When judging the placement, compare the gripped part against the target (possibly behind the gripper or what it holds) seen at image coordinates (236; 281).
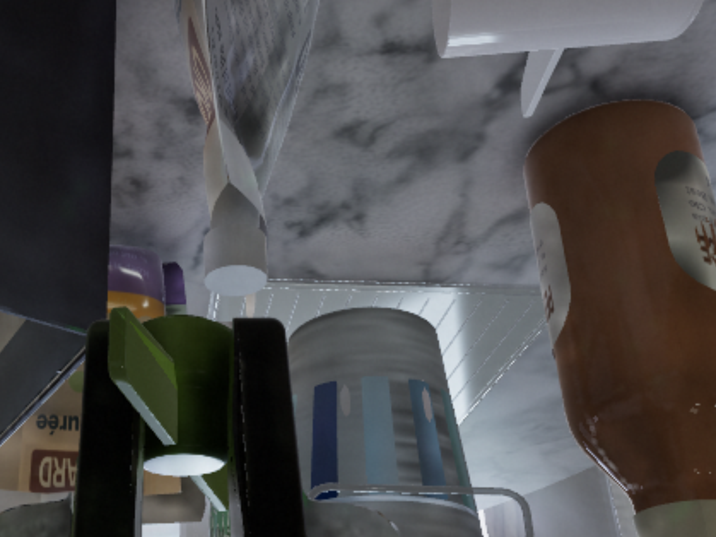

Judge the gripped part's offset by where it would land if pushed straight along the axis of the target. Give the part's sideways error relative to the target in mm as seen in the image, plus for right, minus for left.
-8.6 mm

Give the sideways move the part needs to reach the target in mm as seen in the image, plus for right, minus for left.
+8.6 mm

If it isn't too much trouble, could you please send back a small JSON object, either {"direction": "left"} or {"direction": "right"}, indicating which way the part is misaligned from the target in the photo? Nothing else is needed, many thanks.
{"direction": "left"}

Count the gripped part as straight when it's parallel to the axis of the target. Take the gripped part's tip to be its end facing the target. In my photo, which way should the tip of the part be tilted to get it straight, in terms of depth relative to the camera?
Away from the camera

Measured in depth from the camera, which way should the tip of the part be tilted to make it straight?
Away from the camera

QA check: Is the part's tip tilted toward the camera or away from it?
The tip is tilted 2° toward the camera.

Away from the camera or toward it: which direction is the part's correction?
Away from the camera.

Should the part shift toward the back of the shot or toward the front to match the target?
Toward the back
